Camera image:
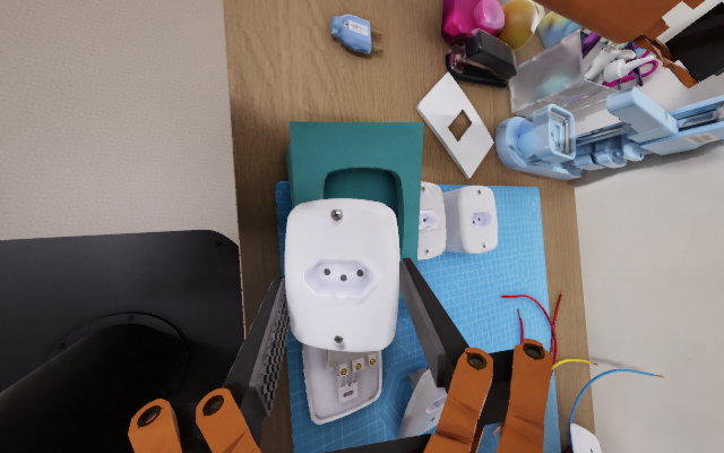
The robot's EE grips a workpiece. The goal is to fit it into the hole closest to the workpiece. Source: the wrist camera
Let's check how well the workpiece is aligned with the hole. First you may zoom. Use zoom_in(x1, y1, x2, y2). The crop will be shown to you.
zoom_in(160, 80, 480, 400)
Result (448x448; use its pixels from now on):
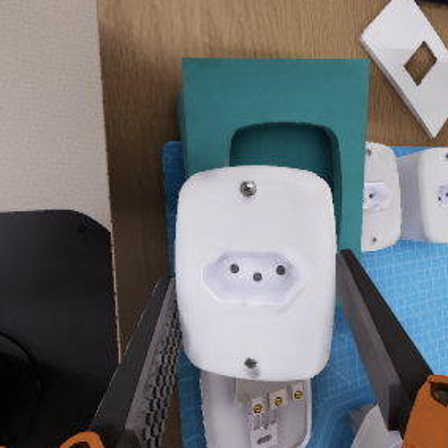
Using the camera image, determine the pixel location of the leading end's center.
(275, 251)
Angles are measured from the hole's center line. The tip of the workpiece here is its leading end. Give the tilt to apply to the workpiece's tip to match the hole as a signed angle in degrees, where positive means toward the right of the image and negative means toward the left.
-12°
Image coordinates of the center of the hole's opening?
(284, 200)
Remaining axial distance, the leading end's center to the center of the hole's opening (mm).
Hard to tell from nearly end-on: about 2 to 21 mm. A look from the side would settle it.
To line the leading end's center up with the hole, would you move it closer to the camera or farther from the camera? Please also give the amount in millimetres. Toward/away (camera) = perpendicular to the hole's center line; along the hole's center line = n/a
Closer, 21.8 mm
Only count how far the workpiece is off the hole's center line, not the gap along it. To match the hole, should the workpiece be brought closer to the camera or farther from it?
Closer
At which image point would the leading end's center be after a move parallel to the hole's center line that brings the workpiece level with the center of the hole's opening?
(274, 242)
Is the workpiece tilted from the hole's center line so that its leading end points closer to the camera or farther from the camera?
Farther
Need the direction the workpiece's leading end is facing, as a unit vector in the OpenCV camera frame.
[0.18, -0.07, 0.98]
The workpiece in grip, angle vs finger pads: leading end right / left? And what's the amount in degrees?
Right, 14°
